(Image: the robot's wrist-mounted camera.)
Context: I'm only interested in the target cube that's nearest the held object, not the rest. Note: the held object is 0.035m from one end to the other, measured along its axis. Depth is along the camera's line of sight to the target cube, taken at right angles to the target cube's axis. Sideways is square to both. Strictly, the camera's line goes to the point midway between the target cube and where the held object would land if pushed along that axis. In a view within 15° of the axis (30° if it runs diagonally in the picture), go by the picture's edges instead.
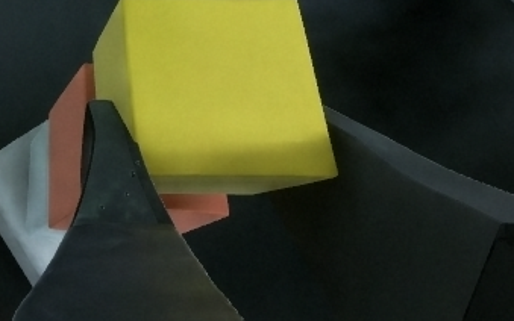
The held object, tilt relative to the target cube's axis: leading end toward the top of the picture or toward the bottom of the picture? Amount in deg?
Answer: up, 1°
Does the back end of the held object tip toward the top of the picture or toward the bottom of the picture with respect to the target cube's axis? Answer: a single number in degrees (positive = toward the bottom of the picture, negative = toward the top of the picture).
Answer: 1
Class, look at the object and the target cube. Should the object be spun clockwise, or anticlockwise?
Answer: clockwise
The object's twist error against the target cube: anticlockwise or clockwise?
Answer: The twist error is anticlockwise.
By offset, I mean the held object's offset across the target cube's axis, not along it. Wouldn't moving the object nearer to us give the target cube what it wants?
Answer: Yes
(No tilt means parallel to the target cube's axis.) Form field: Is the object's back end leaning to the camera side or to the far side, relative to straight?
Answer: The back end leans 14° to the camera side.
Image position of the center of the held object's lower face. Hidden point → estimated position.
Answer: [168, 118]
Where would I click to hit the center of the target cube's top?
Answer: [153, 134]
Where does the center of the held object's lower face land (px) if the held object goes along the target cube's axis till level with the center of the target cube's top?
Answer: [157, 127]
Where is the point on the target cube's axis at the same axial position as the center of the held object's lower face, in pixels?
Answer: [164, 125]
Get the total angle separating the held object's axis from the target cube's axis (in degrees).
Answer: 14°
